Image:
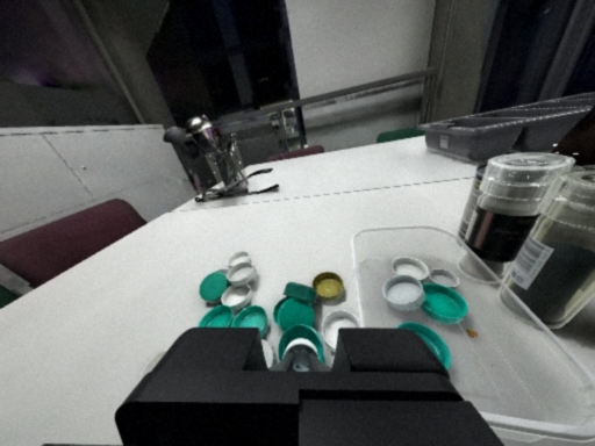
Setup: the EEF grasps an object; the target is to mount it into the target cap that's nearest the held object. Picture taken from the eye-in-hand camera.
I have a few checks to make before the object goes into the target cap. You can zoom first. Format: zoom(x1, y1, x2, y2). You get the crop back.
zoom(220, 280, 350, 410)
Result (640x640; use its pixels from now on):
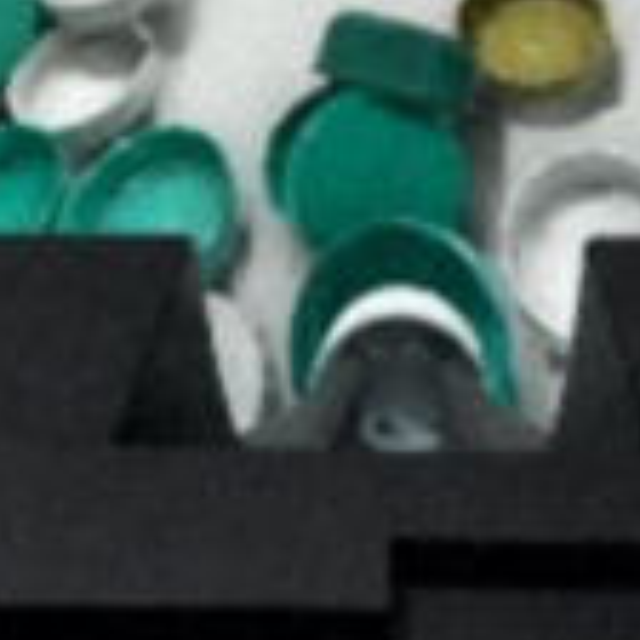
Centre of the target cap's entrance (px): (394, 353)
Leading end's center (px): (402, 369)
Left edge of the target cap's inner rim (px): (290, 344)
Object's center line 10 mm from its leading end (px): (400, 412)
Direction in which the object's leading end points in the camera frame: [0.05, 0.11, 0.99]
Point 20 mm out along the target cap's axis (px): (359, 389)
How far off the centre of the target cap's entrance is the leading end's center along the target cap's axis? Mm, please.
Can't tell exactly at this size: roughly 9 to 29 mm. A closer look would help.
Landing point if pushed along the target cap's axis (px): (426, 342)
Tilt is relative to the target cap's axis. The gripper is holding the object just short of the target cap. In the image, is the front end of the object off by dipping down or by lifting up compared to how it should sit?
up
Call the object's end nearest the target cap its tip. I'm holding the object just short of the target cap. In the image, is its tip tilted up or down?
Up
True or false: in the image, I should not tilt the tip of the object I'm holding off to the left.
True
